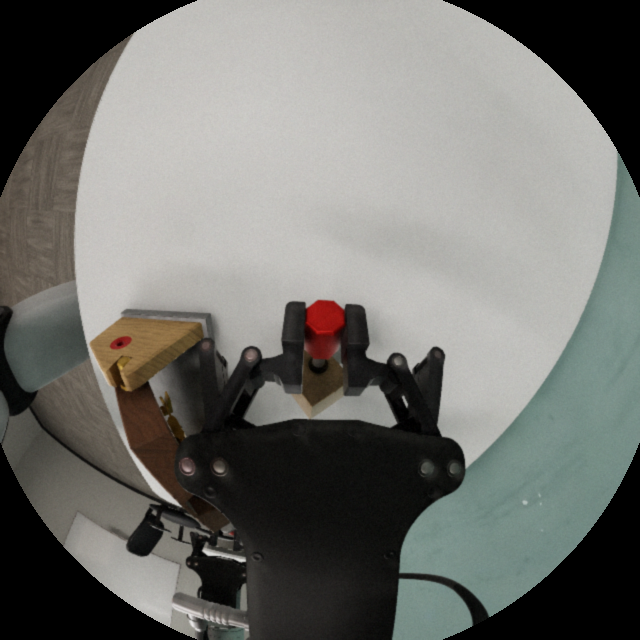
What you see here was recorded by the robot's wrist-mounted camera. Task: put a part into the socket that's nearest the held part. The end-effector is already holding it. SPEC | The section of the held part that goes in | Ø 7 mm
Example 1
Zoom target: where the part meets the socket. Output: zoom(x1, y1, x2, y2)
zoom(260, 300, 360, 400)
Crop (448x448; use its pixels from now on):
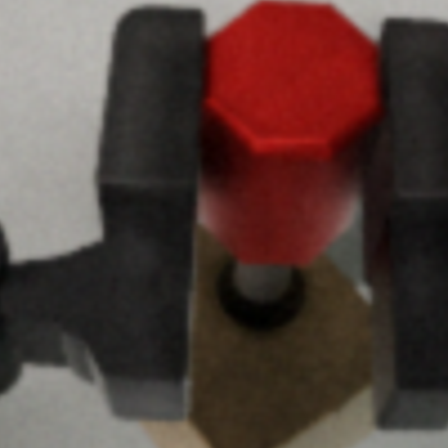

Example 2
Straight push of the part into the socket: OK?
Not yet. Tilt the part's tail end 9.4° away from the camera, pivoting on its leading end. Then guide it straight in.

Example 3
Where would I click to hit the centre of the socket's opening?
(261, 289)

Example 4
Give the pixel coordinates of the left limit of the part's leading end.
(235, 277)

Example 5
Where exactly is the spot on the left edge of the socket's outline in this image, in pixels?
(216, 282)

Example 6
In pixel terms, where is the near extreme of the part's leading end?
(257, 305)

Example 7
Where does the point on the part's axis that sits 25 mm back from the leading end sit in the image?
(273, 207)

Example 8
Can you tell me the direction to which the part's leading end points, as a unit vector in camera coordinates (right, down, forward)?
[-0.06, 0.49, 0.87]

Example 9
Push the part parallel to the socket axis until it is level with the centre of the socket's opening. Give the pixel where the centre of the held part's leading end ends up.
(260, 288)

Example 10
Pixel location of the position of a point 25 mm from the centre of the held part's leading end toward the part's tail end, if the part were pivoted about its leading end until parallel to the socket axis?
(277, 174)

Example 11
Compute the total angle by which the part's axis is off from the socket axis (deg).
9.4°
